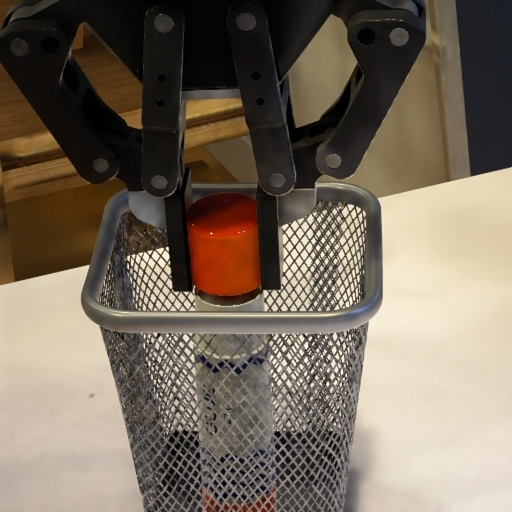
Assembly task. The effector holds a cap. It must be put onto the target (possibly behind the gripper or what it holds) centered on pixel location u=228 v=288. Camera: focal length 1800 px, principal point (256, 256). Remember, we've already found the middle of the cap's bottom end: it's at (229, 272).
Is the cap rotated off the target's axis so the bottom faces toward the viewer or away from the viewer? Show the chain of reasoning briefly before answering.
Bottom at (229, 272)
20 mm back along its center line: (225, 223)
If it were straight, that would be at (226, 220)
The difference has a component of 3.0 px toward the viewer
At about 1.4 px/mm, that's 3.0 / 1.4 = 2.1 mm
Its tail end leans asin(2.1 / 20) = 6° that way, so its bottom points away from the viewer
Final answer: Away

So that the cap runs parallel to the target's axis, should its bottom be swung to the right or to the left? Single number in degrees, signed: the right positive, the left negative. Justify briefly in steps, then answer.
Bottom at (229, 272)
20 mm back along its center line: (225, 223)
If it were straight, that would be at (226, 220)
The difference has a component of 1.3 px to the left
At about 3.01 px/mm, that's 1.3 / 3.01 = 0.4 mm
Its tail end leans asin(0.4 / 20) = 1° that way, so its bottom points to the right
Final answer: -1

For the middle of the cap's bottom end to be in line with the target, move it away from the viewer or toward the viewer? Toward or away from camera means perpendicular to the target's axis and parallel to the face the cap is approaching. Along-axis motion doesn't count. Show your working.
Bottom at (229, 272), target at (228, 288)
Gap along the axis ≈ 4.0 mm
Pushed straight on, it lands at (230, 282)
Its miss has a component of 6.1 px away from the viewer
Scale that way ≈ 1.47 px/mm
Offset = 6.1 / 1.47 = 4.1 mm
Final answer: Toward
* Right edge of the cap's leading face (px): (269, 269)
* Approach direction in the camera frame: [0.04, 0.87, 0.48]
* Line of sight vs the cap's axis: 54°
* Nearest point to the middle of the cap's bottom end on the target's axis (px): (228, 278)
